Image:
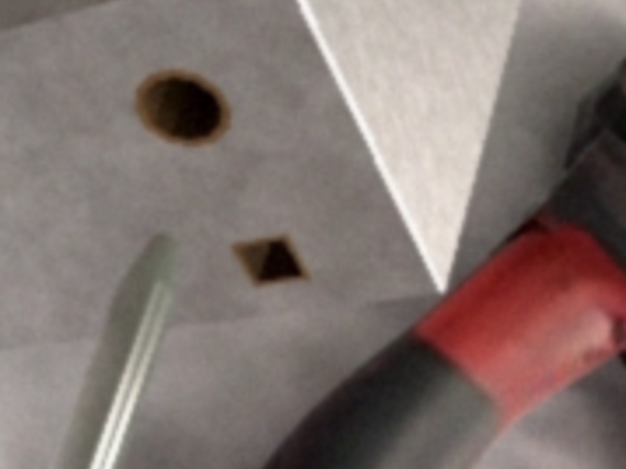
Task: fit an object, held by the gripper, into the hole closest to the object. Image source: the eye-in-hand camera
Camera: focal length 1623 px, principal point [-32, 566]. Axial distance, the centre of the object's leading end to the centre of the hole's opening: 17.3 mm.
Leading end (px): [164, 243]
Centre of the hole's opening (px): [182, 109]
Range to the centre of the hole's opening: 15.0 cm
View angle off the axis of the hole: 45.5°
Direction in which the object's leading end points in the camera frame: [0.31, -0.83, 0.46]
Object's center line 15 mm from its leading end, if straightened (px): [111, 384]
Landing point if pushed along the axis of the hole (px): [219, 97]
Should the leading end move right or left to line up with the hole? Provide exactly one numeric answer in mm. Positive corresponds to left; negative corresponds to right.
2.6
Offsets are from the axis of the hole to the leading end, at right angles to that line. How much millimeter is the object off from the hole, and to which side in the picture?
2.6 mm to the right
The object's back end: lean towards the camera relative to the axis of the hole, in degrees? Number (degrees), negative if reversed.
0.2
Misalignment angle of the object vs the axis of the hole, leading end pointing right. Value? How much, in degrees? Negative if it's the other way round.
-0.9
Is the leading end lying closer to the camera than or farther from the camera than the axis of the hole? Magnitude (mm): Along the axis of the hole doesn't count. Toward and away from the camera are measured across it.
Closer, 2.8 mm
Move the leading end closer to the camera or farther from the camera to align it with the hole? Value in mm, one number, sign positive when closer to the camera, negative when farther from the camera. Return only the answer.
-2.8
